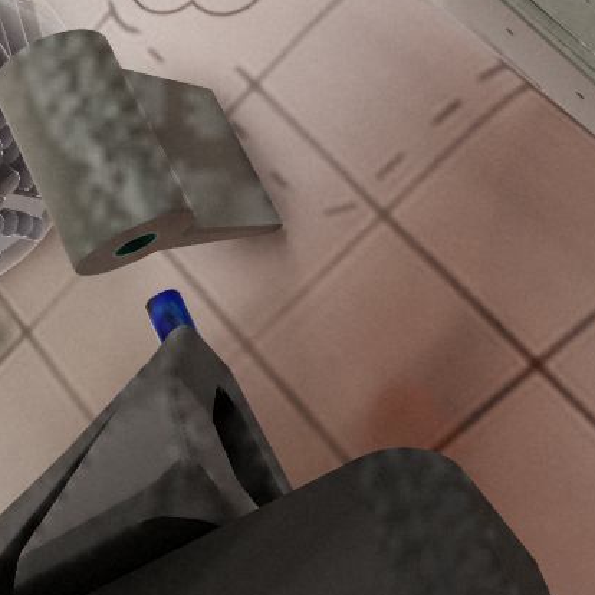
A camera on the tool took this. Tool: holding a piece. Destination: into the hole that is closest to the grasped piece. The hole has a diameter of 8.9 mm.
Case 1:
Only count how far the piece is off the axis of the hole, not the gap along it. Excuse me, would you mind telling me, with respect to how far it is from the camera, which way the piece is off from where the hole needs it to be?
Too near the camera
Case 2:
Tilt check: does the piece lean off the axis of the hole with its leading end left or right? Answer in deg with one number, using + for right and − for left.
0.6
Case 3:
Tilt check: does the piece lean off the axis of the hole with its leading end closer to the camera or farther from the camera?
farther
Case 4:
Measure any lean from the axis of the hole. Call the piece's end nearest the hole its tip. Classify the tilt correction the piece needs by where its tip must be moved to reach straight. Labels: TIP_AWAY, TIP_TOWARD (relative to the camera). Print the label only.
TIP_TOWARD
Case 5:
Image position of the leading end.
(160, 297)
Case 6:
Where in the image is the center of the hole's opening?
(136, 244)
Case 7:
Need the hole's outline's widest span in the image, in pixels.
45 px
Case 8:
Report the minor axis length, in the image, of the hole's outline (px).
11 px
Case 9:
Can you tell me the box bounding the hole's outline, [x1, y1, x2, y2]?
[115, 233, 156, 255]
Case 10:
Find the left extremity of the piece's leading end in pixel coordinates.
(143, 305)
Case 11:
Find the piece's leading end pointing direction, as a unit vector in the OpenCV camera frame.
[-0.40, -0.82, 0.41]
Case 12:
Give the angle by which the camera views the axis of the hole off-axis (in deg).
75.9 deg
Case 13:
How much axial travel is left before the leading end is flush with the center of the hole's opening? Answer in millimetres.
12.1 mm
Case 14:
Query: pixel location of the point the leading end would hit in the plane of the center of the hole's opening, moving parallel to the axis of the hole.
(134, 242)
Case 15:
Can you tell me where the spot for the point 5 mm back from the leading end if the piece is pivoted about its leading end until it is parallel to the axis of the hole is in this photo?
(171, 321)
